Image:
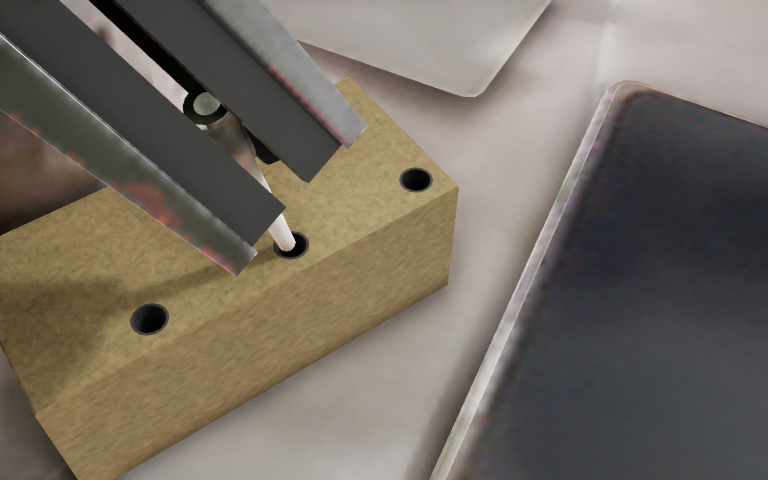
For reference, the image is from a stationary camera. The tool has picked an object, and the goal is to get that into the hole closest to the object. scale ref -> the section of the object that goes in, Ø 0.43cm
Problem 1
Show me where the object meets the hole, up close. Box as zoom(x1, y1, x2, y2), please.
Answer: zoom(230, 190, 330, 290)
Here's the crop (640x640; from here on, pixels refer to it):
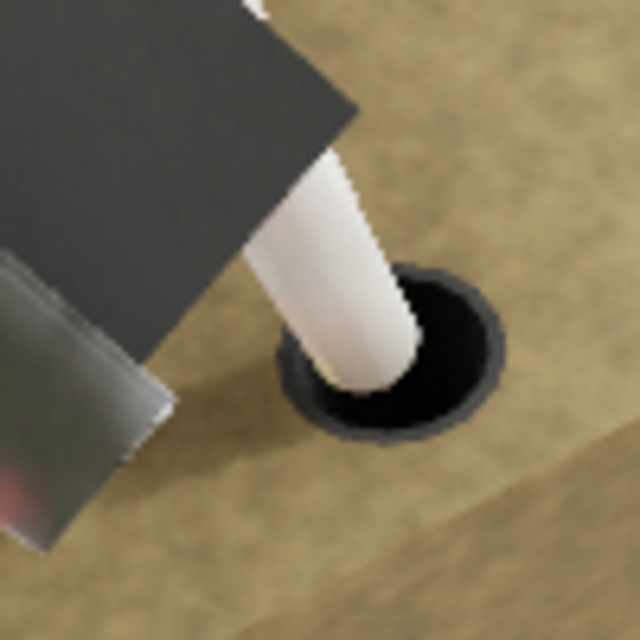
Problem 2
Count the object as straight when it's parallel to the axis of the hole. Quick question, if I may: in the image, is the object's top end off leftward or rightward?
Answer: It is off 11° leftward.
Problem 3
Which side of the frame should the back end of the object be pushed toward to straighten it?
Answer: Right
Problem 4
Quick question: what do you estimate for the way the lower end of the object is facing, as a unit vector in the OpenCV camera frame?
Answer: [0.15, 0.41, 0.90]
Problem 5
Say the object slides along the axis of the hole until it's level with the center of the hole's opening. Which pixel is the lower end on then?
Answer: (369, 368)
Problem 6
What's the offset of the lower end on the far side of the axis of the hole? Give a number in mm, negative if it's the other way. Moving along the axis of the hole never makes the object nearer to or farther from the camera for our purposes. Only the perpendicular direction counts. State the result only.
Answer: -0.5
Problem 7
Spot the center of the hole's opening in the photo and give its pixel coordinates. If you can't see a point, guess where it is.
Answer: (391, 353)
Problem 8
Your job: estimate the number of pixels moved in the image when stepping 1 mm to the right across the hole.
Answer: 33.4
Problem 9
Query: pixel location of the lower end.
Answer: (366, 343)
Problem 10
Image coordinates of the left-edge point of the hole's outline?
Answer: (293, 365)
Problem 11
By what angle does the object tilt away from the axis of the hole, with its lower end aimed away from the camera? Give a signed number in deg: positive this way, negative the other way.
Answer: 11
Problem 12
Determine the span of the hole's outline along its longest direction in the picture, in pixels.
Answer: 196
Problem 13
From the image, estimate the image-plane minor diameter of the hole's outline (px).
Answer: 152
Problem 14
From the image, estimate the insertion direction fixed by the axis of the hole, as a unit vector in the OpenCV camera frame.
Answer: [-0.01, 0.61, 0.79]
